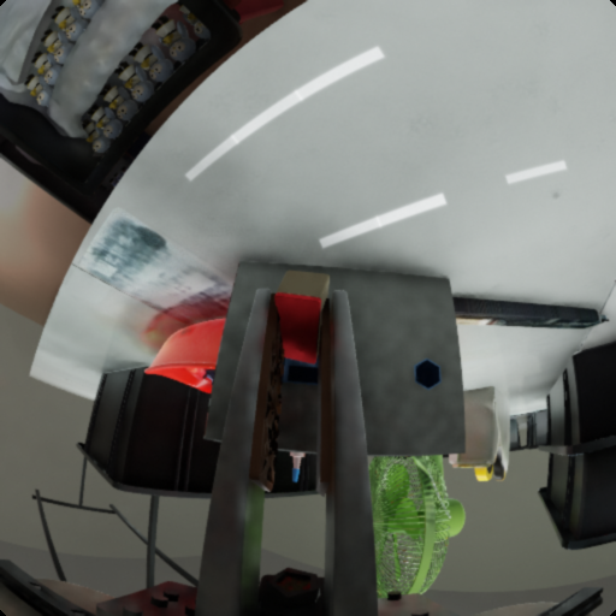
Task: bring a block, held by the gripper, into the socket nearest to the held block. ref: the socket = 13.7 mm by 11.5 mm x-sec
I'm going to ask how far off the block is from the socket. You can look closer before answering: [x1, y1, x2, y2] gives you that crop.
[230, 240, 400, 410]
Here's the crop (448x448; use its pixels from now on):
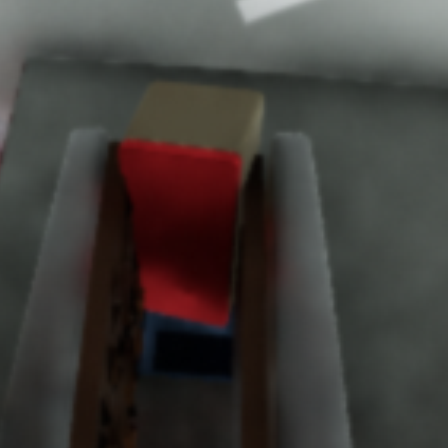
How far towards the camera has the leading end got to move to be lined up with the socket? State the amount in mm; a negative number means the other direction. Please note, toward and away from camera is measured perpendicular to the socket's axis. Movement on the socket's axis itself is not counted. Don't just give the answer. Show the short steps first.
Leading end at (194, 290), socket at (194, 334)
Gap along the axis ≈ 9.1 mm
Pushed straight in, it lands at (194, 311)
Its miss has a component of 22.9 px away from the camera
Scale that way ≈ 6.82 px/mm
Offset = 22.9 / 6.82 = 3.4 mm
Final answer: +3.4
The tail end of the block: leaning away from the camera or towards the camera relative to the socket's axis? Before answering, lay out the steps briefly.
If it were straight, the block would be seen about 19° from end-on
It's seen about 29° from end-on
Its tail end leans 29 - 19 = 10° away from the camera, so its leading end points towards the camera
Final answer: Away
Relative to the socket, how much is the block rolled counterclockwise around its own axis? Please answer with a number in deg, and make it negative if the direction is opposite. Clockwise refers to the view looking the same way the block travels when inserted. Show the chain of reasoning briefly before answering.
Across its leading end, its midline runs from (153, 279) to (235, 300)
Matched to the socket, that would run from (151, 286) to (237, 293)
So it's rolled about 12° clockwise
Final answer: -12
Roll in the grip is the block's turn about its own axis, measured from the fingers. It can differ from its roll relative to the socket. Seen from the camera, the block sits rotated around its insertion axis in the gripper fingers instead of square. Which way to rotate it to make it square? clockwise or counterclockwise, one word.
counterclockwise
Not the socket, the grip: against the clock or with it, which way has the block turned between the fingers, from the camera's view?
with
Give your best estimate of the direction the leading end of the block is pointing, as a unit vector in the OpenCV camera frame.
[0.01, 0.61, 0.80]
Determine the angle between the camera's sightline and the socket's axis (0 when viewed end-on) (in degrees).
16°
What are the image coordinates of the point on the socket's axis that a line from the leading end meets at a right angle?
(193, 314)
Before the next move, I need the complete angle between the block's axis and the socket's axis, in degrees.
10°
